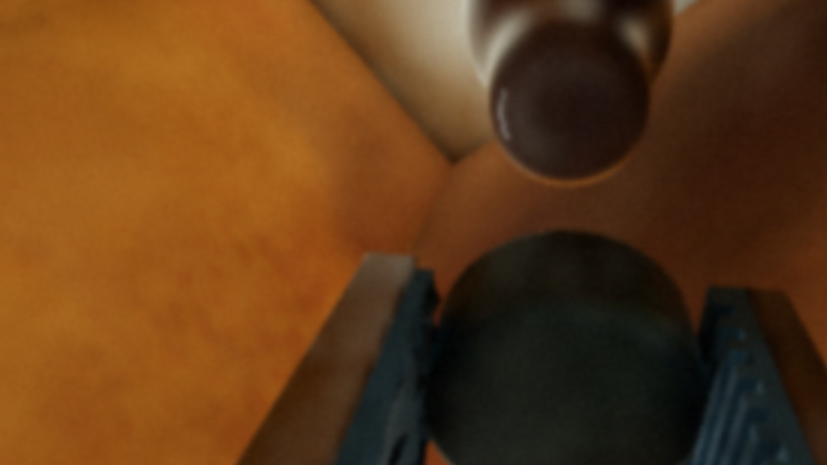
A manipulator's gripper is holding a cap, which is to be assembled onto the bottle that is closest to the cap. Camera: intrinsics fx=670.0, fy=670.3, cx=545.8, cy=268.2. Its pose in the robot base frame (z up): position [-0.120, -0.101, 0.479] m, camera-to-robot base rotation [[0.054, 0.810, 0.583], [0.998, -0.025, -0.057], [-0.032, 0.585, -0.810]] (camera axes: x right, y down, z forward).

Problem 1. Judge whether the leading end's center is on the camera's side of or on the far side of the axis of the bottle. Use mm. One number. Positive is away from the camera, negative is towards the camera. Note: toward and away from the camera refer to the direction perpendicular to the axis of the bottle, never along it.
13.9
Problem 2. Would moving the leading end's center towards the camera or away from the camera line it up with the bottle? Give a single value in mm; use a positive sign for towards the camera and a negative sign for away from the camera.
13.9
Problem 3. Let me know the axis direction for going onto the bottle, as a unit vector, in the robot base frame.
[0.00, 0.00, -1.00]
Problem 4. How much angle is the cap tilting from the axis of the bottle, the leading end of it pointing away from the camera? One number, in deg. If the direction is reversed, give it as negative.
1
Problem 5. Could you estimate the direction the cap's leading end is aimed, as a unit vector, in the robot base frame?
[0.02, -0.02, -1.00]
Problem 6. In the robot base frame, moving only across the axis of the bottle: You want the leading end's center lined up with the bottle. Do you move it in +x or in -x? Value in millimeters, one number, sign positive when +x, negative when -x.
-13.9
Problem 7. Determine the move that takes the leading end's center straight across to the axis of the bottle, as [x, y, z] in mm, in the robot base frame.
[-13.9, 0.8, 0.0]
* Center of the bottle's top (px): (568,121)
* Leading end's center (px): (564,333)
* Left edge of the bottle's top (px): (499,121)
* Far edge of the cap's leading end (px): (563,420)
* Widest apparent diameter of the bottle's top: 136 px
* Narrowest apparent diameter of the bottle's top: 127 px
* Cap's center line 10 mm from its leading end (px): (565,390)
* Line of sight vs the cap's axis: 40°
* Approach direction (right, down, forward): [0.03, -0.59, 0.81]
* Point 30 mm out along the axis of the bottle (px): (567,224)
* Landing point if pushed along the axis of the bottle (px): (566,199)
